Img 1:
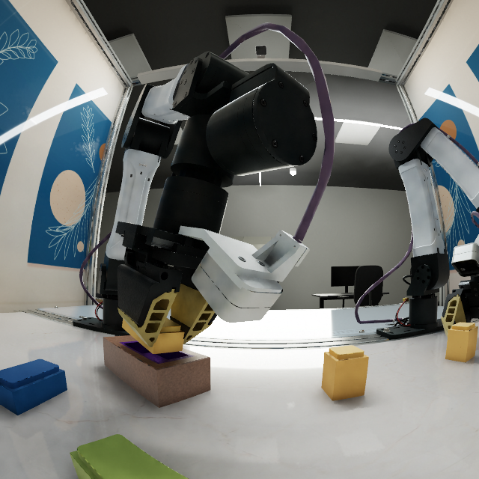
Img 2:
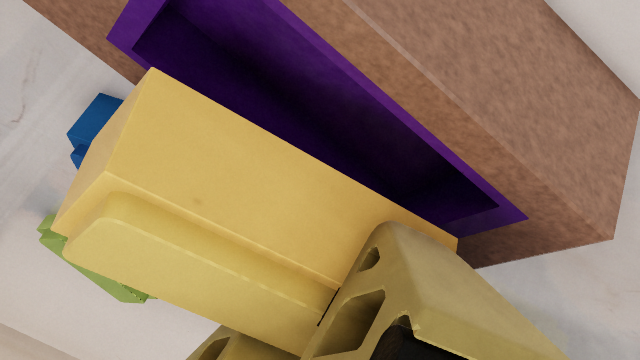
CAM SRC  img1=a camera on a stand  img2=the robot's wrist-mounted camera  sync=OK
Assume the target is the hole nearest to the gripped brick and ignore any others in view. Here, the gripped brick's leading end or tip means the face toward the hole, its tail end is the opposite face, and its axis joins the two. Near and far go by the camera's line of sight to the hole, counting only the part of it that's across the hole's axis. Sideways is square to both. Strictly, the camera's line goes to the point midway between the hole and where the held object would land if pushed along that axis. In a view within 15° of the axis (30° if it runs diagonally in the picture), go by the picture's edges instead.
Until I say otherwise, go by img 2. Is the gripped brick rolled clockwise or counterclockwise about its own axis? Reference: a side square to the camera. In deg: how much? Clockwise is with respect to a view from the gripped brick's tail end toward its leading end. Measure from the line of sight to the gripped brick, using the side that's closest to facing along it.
Clockwise, 23°
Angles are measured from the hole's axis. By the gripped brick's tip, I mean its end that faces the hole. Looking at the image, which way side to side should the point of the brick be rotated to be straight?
Right
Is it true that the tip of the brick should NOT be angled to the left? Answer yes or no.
yes
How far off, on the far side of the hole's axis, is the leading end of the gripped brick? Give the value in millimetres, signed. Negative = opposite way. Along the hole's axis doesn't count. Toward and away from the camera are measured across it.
6.2
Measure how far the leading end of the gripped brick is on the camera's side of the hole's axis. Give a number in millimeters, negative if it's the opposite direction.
-6.2
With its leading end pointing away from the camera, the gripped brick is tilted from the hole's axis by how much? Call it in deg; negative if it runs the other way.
0
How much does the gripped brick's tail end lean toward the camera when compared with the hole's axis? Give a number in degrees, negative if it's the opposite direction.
0
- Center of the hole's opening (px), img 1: x=153, y=349
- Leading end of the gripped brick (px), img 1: x=149, y=338
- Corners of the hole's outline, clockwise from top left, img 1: x=123, y=343, x=151, y=340, x=189, y=355, x=157, y=361
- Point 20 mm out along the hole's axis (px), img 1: x=153, y=330
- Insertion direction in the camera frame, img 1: [-0.02, 0.98, -0.18]
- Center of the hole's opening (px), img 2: x=309, y=125
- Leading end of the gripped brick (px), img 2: x=276, y=189
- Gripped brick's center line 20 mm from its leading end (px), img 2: x=246, y=287
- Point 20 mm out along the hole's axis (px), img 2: x=263, y=208
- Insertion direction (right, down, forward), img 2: [0.39, -0.76, 0.51]
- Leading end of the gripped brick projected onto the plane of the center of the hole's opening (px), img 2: x=302, y=141
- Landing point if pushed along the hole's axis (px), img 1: x=150, y=350
